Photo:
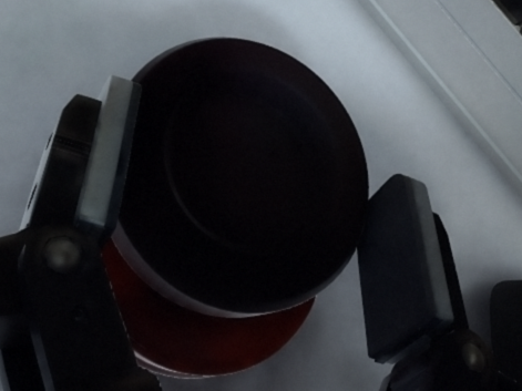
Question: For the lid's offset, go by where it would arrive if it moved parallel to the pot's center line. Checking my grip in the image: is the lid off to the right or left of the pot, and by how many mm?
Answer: Right, 1.0 mm

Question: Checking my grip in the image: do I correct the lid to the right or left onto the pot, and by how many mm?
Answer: Left, 1.0 mm

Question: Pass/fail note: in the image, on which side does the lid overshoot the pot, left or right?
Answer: Right

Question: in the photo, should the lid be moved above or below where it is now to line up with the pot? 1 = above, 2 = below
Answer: 2

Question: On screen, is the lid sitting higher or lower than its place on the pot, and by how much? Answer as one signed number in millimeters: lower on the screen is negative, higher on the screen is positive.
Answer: +11.8 mm

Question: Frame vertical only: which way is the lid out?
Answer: Toward the top
